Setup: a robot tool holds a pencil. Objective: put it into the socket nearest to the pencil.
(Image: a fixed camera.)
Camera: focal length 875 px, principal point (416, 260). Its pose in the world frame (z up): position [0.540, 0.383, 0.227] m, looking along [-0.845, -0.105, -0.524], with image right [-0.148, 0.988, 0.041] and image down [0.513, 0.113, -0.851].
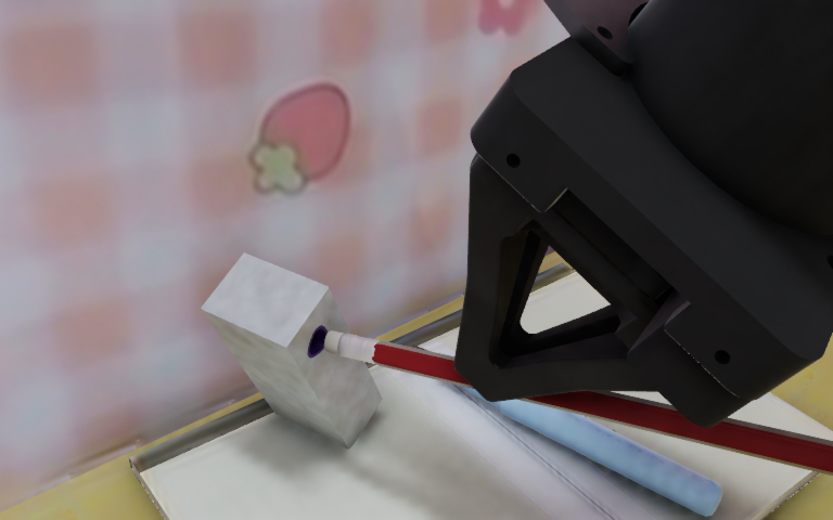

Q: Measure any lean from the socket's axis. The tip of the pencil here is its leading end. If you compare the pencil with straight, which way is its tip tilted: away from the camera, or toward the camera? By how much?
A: Away from the camera, 9 degrees
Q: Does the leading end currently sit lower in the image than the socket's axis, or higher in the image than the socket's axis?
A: Higher
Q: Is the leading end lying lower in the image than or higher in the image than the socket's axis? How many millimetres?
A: 1.6 mm higher
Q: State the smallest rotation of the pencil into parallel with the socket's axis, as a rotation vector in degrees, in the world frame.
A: [-11, 5, 1]
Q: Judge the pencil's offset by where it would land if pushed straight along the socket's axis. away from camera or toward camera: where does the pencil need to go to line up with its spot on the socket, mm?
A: toward camera, 1.5 mm
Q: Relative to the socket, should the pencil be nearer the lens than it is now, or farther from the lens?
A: Nearer
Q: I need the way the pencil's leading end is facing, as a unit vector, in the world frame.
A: [-0.40, -0.89, -0.21]
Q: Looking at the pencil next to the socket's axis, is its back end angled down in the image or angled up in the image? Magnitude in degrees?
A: 8 deg up
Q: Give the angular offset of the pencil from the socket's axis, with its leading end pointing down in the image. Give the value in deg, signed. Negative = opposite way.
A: +8
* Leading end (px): (329, 341)
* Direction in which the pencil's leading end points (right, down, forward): [-0.83, -0.13, 0.54]
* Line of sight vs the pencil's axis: 53 deg
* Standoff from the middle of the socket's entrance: 2.7 mm
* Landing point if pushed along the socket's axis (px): (322, 338)
